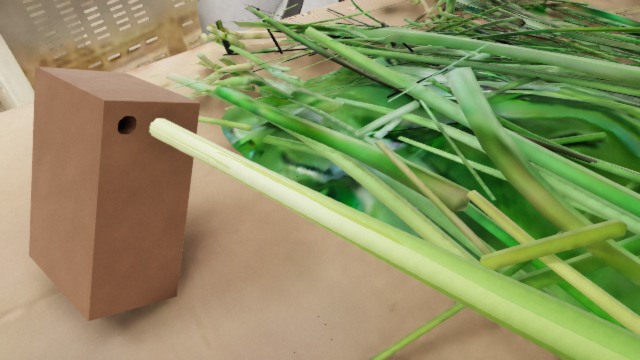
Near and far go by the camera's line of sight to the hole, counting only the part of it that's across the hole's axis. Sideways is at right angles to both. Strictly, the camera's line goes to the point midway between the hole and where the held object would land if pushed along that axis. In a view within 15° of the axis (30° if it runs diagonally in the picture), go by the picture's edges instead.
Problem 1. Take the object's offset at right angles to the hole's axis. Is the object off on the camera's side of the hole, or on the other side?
the camera's side
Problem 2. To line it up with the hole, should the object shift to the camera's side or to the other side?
the other side
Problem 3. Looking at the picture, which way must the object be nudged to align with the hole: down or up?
Down
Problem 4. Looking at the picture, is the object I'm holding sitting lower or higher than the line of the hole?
higher
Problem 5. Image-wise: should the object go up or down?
Down
